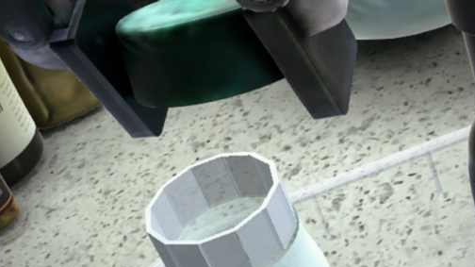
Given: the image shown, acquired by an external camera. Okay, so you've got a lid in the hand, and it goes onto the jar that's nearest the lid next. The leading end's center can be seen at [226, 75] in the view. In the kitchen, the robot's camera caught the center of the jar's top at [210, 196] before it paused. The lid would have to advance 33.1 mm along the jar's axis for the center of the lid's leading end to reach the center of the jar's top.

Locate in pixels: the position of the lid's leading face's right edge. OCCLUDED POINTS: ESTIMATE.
[314, 49]
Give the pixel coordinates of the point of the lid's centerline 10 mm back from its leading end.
[214, 32]
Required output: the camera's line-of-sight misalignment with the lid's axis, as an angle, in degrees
76
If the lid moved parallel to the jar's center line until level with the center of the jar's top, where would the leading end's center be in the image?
[274, 187]
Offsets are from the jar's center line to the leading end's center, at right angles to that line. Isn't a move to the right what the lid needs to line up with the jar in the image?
No
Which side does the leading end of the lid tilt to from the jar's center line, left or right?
left
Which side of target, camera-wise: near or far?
Near.
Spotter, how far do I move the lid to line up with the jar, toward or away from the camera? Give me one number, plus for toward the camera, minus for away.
-8.4 mm
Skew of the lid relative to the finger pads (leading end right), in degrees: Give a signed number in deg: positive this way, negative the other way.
0
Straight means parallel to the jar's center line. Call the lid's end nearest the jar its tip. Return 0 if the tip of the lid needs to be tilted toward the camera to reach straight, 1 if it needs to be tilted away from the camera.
1
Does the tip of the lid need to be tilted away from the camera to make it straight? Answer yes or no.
yes
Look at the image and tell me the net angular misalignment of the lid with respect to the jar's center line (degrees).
15
